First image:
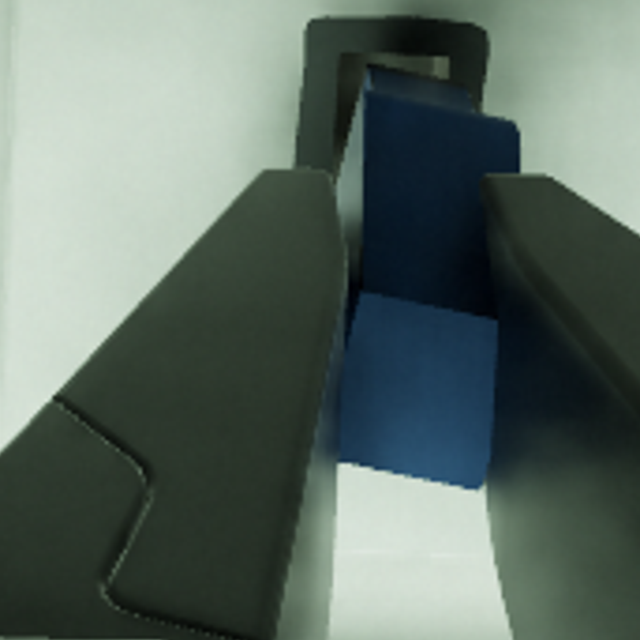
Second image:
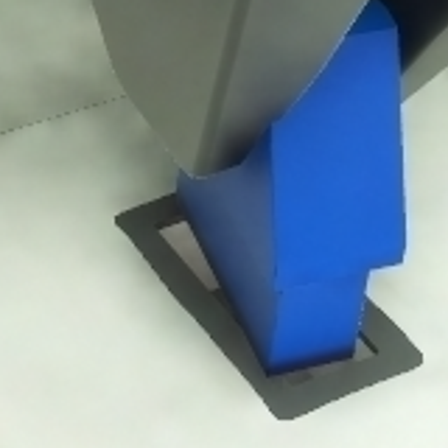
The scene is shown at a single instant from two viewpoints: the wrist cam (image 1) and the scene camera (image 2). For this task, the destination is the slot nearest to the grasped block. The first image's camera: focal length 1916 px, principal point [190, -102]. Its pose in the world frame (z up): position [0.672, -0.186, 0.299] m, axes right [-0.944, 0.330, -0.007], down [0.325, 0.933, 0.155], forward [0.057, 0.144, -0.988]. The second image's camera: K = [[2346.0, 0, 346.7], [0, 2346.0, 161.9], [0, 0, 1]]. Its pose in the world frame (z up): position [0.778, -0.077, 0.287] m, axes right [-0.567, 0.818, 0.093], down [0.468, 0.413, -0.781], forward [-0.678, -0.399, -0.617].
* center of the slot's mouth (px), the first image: [385, 196]
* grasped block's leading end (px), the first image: [383, 202]
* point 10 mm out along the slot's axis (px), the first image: [401, 247]
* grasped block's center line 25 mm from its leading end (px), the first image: [419, 385]
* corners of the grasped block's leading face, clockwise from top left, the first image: [367, 62], [465, 83], [398, 337], [303, 317]
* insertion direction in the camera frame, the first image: [0.01, -0.15, 0.99]
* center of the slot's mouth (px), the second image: [263, 286]
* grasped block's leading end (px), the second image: [262, 276]
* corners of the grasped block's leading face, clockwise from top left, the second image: [174, 198], [257, 182], [354, 357], [266, 377]
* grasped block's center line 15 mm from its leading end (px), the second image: [285, 117]
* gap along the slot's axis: 1 mm
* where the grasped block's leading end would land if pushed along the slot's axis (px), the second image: [260, 288]
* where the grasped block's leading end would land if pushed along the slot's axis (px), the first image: [381, 196]
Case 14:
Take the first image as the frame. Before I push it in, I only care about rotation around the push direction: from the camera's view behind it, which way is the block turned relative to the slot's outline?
Clockwise
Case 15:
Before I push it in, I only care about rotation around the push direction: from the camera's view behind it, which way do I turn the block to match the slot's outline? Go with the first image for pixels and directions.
Counterclockwise
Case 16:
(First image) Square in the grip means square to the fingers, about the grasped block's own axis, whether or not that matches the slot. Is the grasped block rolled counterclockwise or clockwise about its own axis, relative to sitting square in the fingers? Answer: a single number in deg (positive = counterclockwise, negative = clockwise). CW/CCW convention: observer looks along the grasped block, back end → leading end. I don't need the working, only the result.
-12
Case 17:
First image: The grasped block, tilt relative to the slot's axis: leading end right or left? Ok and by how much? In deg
right, 2°
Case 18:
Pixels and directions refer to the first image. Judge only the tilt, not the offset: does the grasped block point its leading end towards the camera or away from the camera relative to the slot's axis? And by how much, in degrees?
towards, 4°
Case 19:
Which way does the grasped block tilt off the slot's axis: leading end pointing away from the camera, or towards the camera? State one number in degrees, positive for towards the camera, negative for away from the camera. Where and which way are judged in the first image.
4
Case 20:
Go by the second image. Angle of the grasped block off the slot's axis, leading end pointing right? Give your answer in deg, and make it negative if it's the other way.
-2
